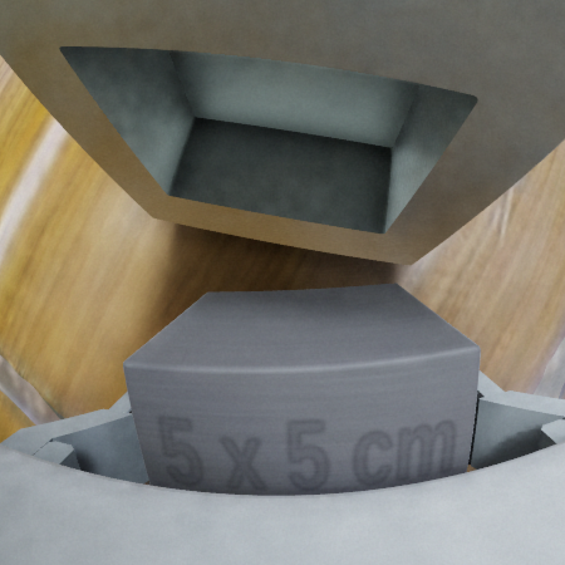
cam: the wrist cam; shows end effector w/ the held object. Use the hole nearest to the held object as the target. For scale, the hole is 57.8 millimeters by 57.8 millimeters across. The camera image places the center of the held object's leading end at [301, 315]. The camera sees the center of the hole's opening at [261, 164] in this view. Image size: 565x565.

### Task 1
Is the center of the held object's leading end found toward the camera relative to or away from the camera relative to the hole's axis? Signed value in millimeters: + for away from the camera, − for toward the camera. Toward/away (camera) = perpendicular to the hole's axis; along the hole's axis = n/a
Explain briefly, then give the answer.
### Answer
Leading end at [301, 315], hole at [261, 164]
Gap along the axis ≈ 24.2 mm
Pushed straight in, it lands at [320, 206]
Its miss has a component of 29.3 px away from the camera
Scale that way ≈ 1.89 px/mm
Offset = 29.3 / 1.89 = 15.5 mm
Final answer: +15.5

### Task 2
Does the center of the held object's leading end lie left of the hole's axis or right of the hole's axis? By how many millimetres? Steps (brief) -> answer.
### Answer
Leading end at [301, 315], hole at [261, 164]
Gap along the axis ≈ 24.2 mm
Pushed straight in, it lands at [320, 206]
Its miss has a component of 65.9 px right
Scale that way ≈ 4.95 px/mm
Offset = 65.9 / 4.95 = 13.3 mm
Final answer: right, 13.3 mm

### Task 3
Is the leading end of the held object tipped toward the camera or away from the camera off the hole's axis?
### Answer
toward

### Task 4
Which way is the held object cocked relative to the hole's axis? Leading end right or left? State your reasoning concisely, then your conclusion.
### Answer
Leading end at [301, 315]
30 mm back along its center line: [307, 436]
If it were straight, that would be at [273, 453]
The difference has a component of 35.2 px right
At about 4.69 px/mm, that's 35.2 / 4.69 = 7.5 mm
Its tail end leans asin(7.5 / 30) = 14° that way, so its leading end points left
Final answer: left

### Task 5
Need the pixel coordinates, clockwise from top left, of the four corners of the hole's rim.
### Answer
[57, 46], [480, 97], [384, 234], [167, 195]

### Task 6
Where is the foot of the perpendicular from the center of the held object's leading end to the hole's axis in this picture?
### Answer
[230, 294]
